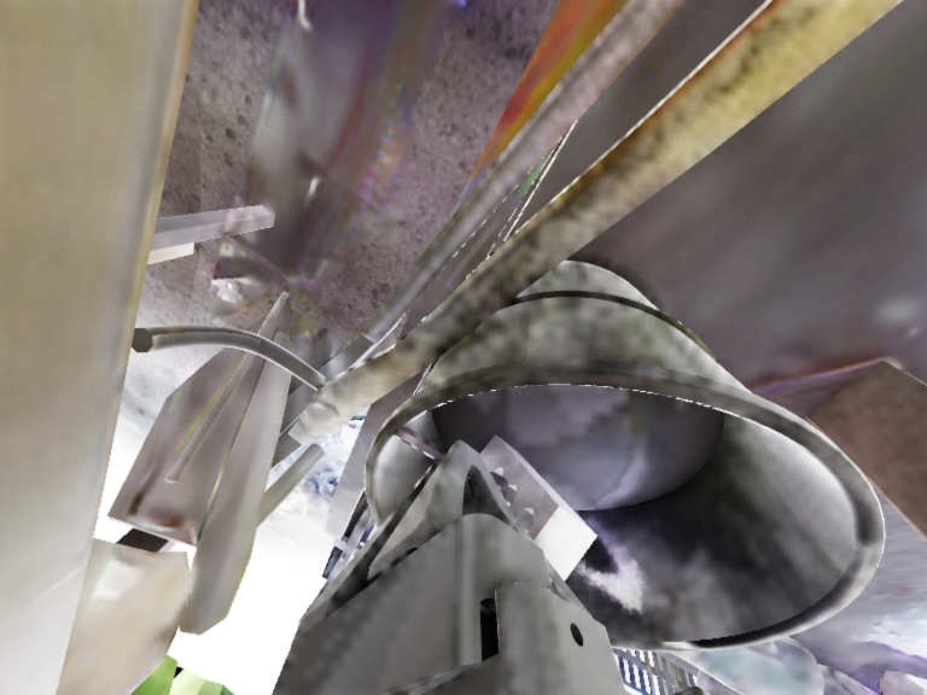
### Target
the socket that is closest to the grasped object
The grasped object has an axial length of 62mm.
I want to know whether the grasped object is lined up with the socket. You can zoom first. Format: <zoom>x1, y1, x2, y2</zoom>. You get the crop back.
<zoom>400, 430, 550, 580</zoom>
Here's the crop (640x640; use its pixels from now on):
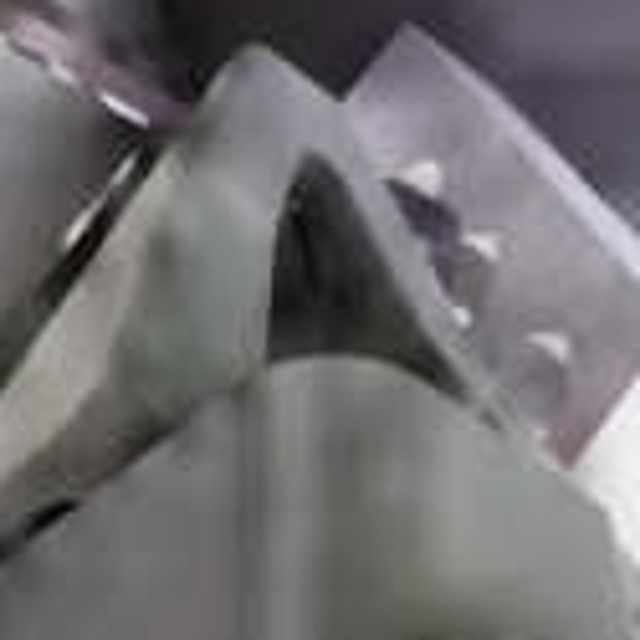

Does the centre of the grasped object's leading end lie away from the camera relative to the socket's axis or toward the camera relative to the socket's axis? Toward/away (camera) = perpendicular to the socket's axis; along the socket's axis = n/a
Toward

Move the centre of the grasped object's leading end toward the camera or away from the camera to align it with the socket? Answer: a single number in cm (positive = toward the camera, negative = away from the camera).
-0.80

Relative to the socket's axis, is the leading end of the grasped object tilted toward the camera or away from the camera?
Away

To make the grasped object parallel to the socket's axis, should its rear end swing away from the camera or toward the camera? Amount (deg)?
Away, 11°

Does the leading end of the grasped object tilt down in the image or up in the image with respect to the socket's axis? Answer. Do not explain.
Up

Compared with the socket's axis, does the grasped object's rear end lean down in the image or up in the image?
Down

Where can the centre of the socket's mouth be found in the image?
(459, 283)

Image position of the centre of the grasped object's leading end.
(427, 257)

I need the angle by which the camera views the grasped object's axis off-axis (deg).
51°

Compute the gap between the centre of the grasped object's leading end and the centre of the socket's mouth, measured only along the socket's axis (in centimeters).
0.95 cm

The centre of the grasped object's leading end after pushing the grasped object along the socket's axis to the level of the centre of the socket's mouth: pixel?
(488, 304)

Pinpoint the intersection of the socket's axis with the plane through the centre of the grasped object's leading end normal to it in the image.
(400, 238)
